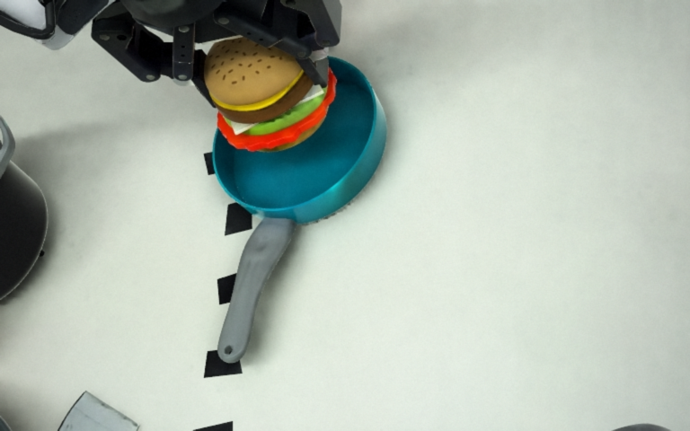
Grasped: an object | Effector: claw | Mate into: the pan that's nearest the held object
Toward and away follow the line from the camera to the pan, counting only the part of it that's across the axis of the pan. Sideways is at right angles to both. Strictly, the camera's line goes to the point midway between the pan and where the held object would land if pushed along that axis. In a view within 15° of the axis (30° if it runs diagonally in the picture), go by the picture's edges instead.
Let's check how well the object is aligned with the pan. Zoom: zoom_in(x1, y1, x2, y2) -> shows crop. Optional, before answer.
zoom_in(130, 0, 460, 330)
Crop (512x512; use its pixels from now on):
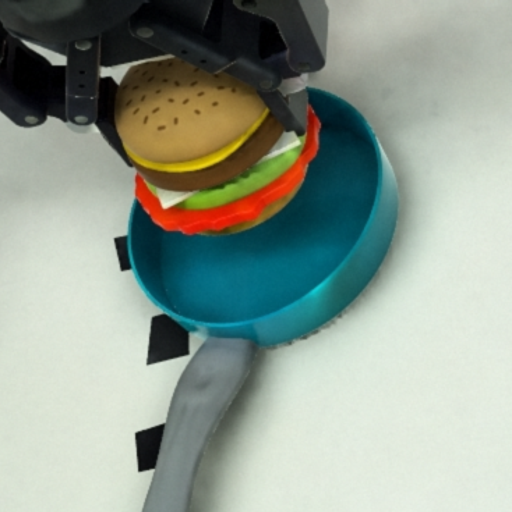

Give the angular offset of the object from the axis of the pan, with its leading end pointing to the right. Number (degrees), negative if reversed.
-8

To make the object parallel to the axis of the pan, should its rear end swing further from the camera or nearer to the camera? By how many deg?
Nearer, 8°
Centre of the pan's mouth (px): [252, 203]
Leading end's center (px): [239, 182]
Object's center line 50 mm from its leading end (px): [191, 95]
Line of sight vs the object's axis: 51°
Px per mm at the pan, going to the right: 2.5
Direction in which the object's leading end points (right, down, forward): [0.35, 0.64, 0.69]
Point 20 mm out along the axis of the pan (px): [231, 177]
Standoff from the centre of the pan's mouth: 14.5 mm
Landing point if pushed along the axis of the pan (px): [254, 201]
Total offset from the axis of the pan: 1.3 mm
